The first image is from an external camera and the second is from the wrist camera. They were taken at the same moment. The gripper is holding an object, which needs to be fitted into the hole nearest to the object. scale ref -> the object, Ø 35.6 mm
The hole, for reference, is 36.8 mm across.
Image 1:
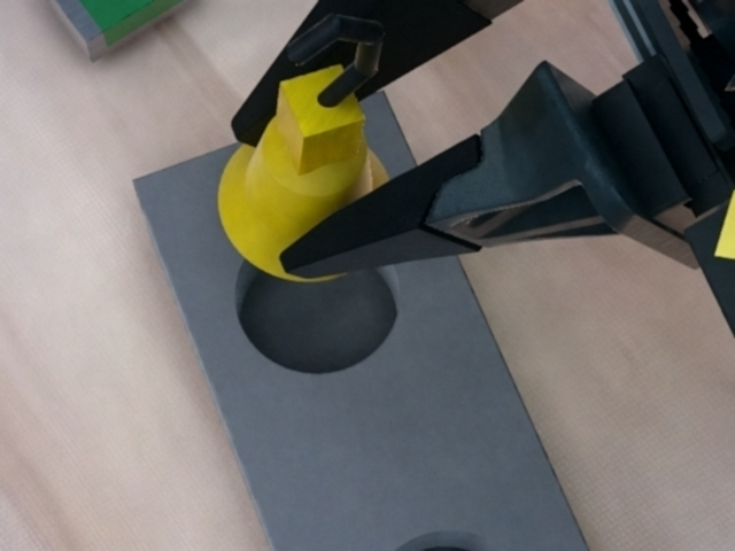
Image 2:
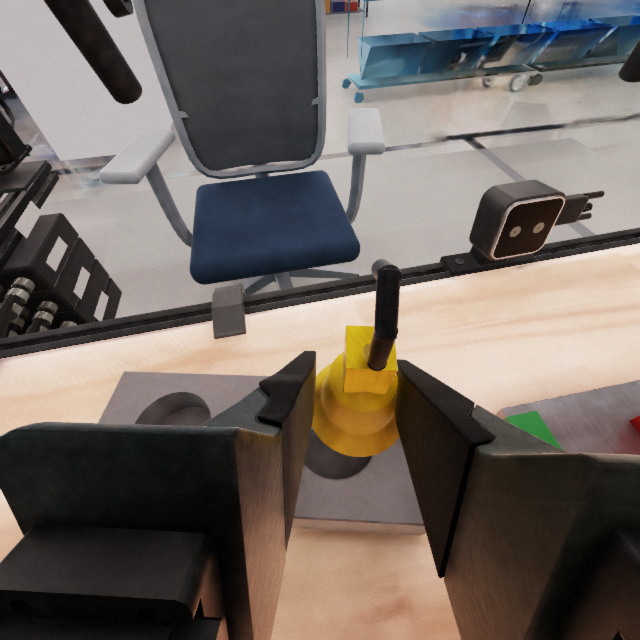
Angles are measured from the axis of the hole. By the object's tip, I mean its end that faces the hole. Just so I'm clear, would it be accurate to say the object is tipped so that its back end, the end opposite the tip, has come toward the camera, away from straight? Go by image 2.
Yes
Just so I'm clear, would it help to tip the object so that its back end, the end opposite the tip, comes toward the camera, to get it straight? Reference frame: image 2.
No
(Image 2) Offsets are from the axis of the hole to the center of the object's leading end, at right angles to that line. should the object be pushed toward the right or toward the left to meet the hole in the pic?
toward the left
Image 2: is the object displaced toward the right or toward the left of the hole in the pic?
toward the right
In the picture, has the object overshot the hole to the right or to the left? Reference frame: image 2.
It has overshot to the right.
